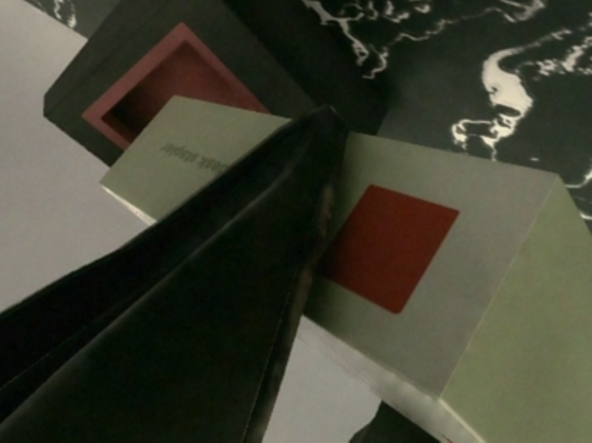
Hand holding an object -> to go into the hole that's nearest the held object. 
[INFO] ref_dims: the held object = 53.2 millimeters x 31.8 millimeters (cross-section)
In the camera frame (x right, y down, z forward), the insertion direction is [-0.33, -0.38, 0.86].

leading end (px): [197, 193]
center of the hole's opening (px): [203, 134]
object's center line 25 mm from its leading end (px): [242, 215]
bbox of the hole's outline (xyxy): [99, 38, 292, 216]
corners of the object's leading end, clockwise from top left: [173, 94], [278, 202], [219, 284], [96, 182]
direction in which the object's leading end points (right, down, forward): [-0.57, -0.09, 0.81]
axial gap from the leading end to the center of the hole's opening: 23.3 mm
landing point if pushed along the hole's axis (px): [181, 156]
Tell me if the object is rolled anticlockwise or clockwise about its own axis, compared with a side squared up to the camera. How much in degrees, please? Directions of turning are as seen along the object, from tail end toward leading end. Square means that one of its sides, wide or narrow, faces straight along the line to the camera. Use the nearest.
14.3 degrees clockwise
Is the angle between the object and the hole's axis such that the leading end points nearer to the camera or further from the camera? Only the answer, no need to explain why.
further
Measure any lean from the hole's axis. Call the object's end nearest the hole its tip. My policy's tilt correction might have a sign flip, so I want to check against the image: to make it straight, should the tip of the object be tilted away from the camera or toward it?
The tip should be tilted toward the camera.
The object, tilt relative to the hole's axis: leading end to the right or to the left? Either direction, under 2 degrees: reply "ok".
left
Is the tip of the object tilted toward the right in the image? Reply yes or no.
no
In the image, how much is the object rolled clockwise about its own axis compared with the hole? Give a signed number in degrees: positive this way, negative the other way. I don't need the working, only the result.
2.8
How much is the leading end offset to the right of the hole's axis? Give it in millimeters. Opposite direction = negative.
-9.4
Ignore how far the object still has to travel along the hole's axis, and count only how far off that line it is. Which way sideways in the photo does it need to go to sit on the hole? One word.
right
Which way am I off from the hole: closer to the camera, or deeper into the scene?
Deeper into the scene.
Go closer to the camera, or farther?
Closer.
